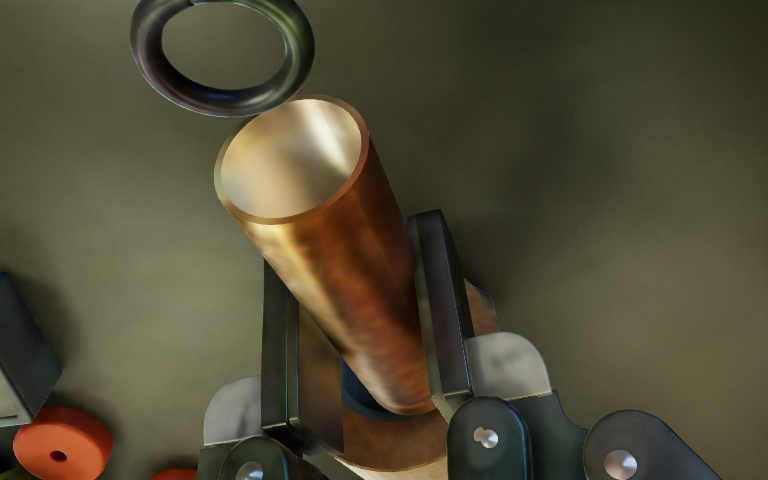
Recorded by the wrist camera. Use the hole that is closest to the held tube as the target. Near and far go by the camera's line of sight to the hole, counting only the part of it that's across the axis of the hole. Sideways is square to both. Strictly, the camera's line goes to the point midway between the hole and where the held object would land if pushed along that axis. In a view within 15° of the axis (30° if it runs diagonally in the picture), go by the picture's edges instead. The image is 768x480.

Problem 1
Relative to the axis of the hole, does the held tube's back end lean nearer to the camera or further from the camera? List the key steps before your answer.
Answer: If it were straight, the held tube would be seen about 20° from end-on
It's seen about 24° from end-on
Its back end leans 24 - 20 = 4° further from the camera, so its leading end points nearer to the camera
So: further
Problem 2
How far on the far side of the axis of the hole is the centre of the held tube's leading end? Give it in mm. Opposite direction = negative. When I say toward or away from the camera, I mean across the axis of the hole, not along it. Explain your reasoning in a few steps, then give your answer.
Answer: Leading end at [412, 368], hole at [391, 356]
Gap along the axis ≈ 4.7 mm
Pushed straight in, it lands at [415, 374]
Its miss has a component of 28.0 px nearer to the camera
Scale that way ≈ 3.83 px/mm
Offset = 28.0 / 3.83 = 7.3 mm
So: -7.3
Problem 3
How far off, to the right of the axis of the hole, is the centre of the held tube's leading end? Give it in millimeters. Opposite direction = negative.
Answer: 2.9
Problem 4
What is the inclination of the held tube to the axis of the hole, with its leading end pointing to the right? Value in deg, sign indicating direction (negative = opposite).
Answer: 0
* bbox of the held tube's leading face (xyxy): [366, 324, 459, 415]
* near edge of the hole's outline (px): [418, 403]
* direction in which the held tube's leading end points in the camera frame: [0.24, 0.51, 0.82]
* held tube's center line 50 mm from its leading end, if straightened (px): [364, 283]
